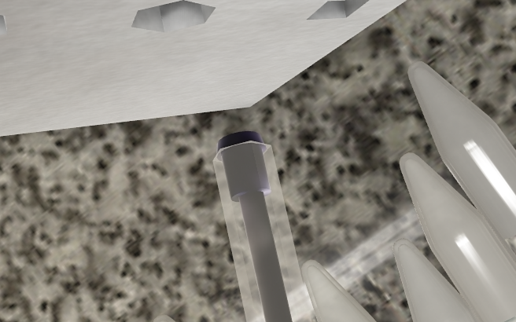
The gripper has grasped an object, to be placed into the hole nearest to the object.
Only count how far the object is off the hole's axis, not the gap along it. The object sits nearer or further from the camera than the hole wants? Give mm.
Nearer, 0.6 mm.

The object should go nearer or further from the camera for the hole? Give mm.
Further, 0.6 mm.

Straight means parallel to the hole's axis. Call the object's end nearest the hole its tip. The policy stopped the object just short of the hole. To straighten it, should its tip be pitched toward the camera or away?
Its tip should be pitched toward the camera.

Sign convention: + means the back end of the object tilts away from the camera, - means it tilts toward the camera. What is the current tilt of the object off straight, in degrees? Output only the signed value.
-14

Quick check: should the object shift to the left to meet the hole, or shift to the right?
It should shift to the left.

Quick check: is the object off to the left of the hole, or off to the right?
It's off to the right.
